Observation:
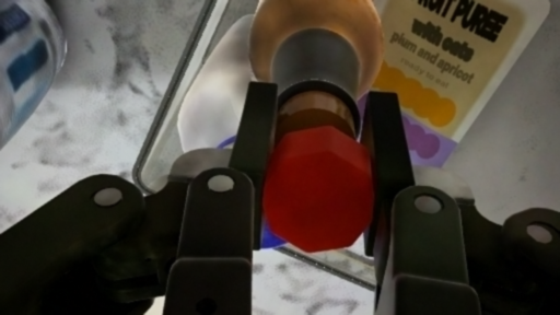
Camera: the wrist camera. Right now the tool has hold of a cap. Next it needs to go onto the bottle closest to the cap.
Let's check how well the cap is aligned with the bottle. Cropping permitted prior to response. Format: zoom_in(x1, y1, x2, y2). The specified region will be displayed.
zoom_in(230, 80, 410, 260)
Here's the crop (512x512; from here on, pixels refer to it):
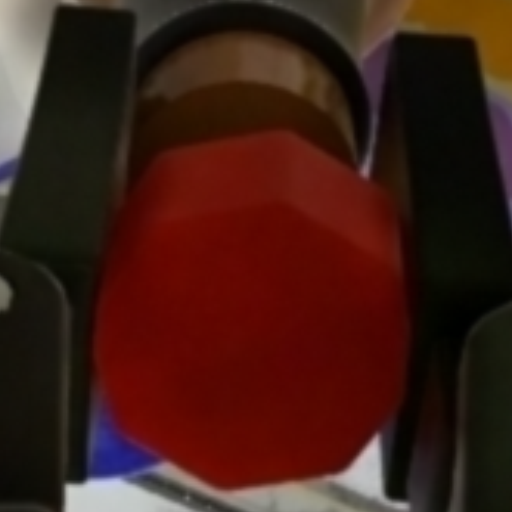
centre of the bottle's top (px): (240, 188)
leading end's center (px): (253, 273)
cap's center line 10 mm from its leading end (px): (253, 334)
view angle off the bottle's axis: 27°
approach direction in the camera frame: [0.04, -0.48, 0.88]
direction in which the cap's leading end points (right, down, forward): [0.07, -0.41, 0.91]
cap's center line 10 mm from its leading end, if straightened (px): (256, 343)
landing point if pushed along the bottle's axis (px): (250, 195)

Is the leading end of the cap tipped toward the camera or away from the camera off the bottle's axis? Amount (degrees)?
away, 4°

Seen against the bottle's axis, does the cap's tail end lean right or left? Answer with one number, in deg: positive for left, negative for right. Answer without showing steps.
1

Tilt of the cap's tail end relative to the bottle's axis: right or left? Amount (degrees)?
left, 1°
